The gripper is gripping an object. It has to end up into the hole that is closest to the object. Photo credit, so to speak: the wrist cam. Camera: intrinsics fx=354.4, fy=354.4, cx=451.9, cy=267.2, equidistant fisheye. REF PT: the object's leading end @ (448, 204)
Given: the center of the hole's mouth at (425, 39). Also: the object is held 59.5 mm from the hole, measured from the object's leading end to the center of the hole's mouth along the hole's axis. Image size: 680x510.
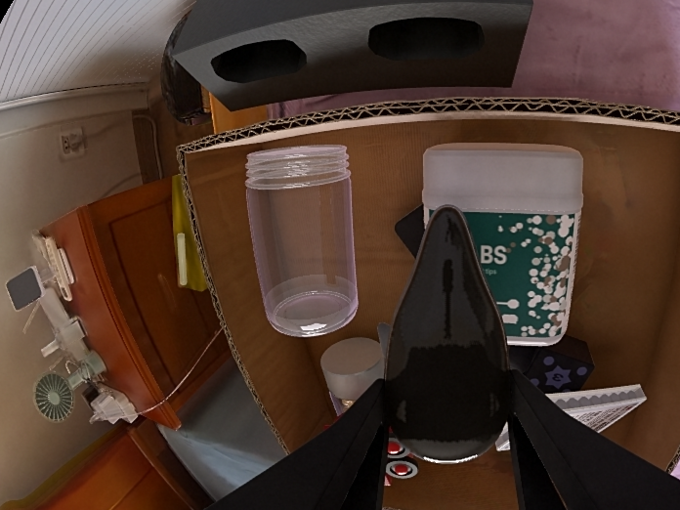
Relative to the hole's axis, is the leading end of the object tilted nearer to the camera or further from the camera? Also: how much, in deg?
nearer, 9.4 degrees

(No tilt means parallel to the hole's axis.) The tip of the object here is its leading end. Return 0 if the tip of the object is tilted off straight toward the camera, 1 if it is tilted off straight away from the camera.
0

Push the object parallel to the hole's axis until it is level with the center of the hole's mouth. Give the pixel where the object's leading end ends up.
(446, 54)

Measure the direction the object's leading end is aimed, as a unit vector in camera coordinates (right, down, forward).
[0.01, -1.00, -0.05]

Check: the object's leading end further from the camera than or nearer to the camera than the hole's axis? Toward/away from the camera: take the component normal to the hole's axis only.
further

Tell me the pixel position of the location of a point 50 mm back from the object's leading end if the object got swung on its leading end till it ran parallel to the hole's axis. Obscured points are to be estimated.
(450, 370)

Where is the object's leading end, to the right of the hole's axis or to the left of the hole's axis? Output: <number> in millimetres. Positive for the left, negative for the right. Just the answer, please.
-7.4

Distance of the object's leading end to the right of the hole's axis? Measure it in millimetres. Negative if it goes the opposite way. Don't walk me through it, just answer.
7.4

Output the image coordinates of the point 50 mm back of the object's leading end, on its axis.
(447, 363)

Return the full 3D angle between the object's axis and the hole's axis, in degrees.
9.4 degrees
